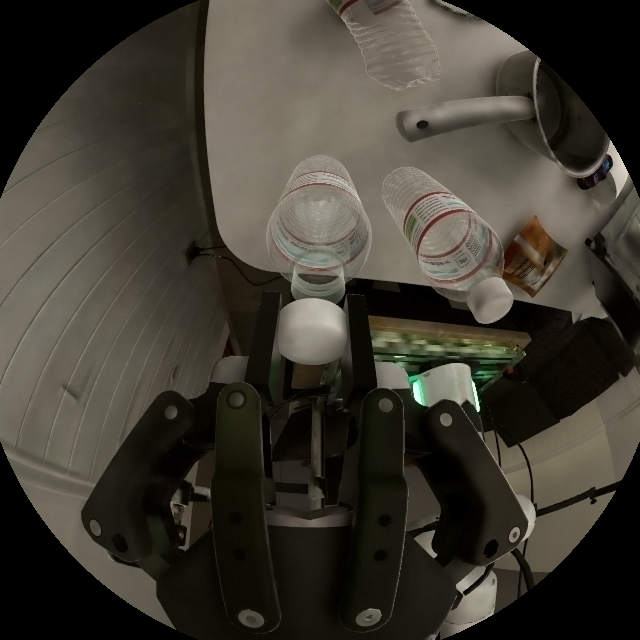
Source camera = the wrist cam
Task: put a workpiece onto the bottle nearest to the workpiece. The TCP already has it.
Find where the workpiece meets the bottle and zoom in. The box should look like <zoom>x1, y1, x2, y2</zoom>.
<zoom>240, 210, 390, 360</zoom>
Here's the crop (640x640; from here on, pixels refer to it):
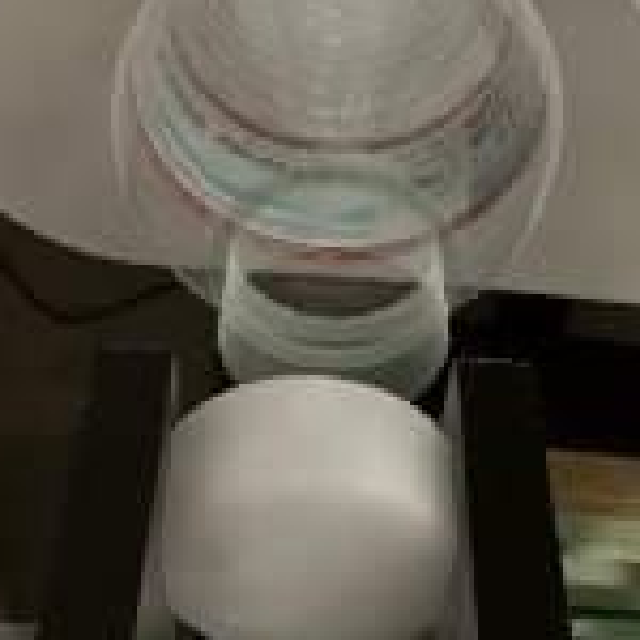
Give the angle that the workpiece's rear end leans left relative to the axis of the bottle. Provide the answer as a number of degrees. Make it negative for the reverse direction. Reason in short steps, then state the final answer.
Leading end at [308, 486]
10 mm back along its center line: [306, 574]
If it were straight, that would be at [304, 574]
The difference has a component of 1.3 px right
At about 11.65 px/mm, that's 1.3 / 11.65 = 0.1 mm
Its rear end leans asin(0.1 / 10) = 1° that way, so its leading end points left
Final answer: -1
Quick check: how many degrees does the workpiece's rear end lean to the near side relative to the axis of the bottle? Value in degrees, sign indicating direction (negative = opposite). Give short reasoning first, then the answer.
If it were straight, the workpiece would be seen about 49° from end-on
It's seen about 49° from end-on
Its rear end leans 49 - 49 = 0°
Final answer: 0
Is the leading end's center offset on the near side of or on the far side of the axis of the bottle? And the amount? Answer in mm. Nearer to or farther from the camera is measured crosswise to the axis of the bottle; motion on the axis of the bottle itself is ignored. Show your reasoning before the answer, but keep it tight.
Leading end at [308, 486], bottle at [334, 277]
Gap along the axis ≈ 29.0 mm
Pushed straight on, it lands at [317, 289]
Its miss has a component of 13.2 px to the far side
Scale that way ≈ 7.02 px/mm
Offset = 13.2 / 7.02 = 1.9 mm
Final answer: far side, 1.9 mm
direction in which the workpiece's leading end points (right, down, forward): [0.00, -0.75, 0.67]
